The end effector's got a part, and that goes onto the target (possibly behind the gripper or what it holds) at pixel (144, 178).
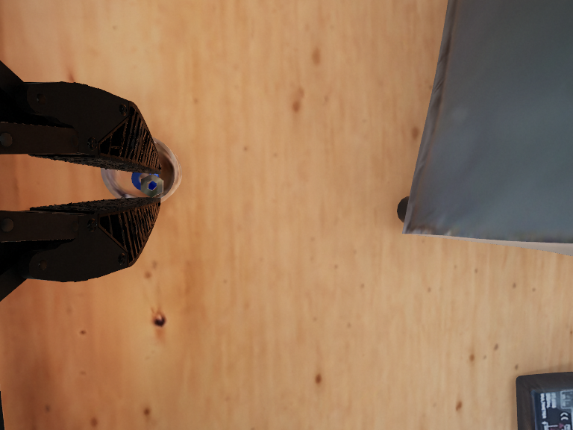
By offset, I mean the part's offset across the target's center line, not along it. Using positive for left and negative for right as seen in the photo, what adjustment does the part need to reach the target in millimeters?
+8.5 mm
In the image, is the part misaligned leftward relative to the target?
No
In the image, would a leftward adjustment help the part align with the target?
Yes
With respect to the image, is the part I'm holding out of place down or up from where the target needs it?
down
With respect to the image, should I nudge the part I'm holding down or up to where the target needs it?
up
